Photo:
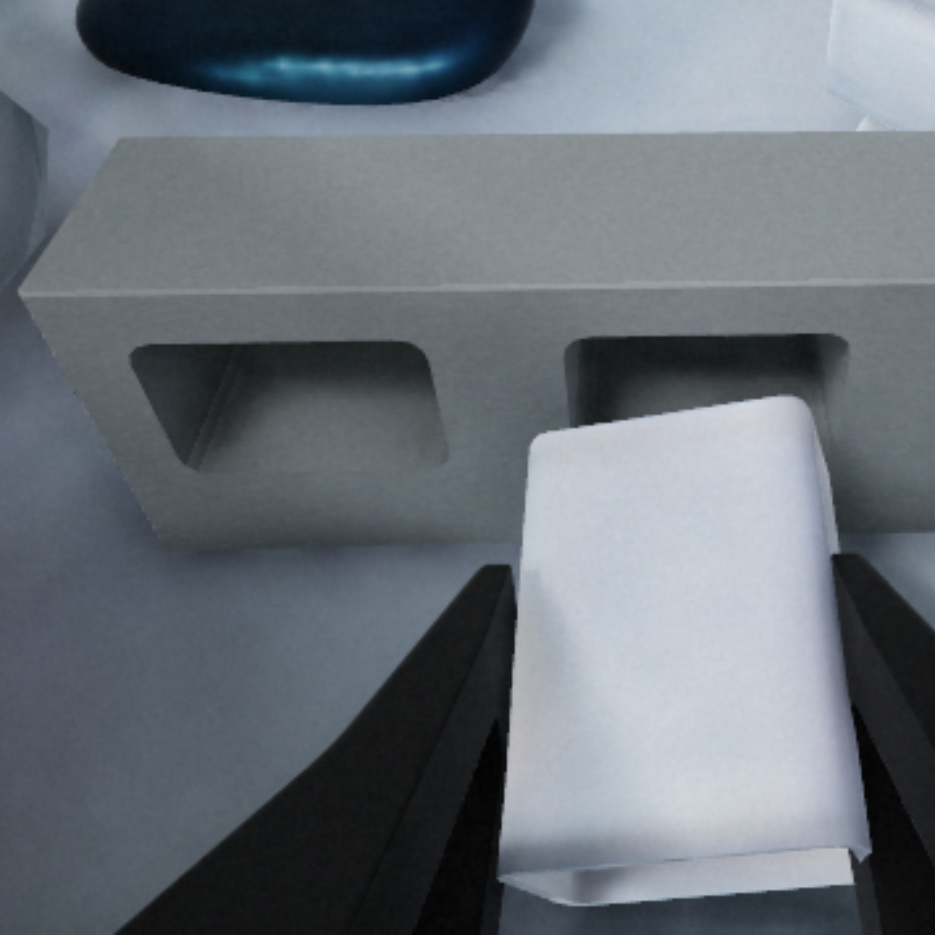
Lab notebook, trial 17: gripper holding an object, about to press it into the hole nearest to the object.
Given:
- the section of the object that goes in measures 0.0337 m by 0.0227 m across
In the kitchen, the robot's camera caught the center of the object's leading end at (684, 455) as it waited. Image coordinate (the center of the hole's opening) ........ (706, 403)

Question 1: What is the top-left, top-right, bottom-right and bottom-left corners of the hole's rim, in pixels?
(560, 337), (853, 332), (833, 460), (574, 465)
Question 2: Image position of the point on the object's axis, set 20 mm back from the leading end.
(690, 615)
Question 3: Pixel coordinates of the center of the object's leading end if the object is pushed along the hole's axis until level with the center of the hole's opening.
(682, 406)
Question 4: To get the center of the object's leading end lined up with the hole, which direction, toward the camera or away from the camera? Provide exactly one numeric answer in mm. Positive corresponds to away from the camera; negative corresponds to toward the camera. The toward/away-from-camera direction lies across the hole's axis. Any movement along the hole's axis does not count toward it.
0
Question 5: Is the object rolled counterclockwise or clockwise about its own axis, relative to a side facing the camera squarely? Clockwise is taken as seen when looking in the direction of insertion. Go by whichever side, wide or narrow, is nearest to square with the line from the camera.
counterclockwise
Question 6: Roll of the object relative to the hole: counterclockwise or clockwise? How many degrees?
counterclockwise, 14°
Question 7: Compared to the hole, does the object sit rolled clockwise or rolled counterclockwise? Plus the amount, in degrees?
counterclockwise, 14°
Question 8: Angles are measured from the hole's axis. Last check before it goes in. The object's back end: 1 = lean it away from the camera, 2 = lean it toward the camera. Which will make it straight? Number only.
2
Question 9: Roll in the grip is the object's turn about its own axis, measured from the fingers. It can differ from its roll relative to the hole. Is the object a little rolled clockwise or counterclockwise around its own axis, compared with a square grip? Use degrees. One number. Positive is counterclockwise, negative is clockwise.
14
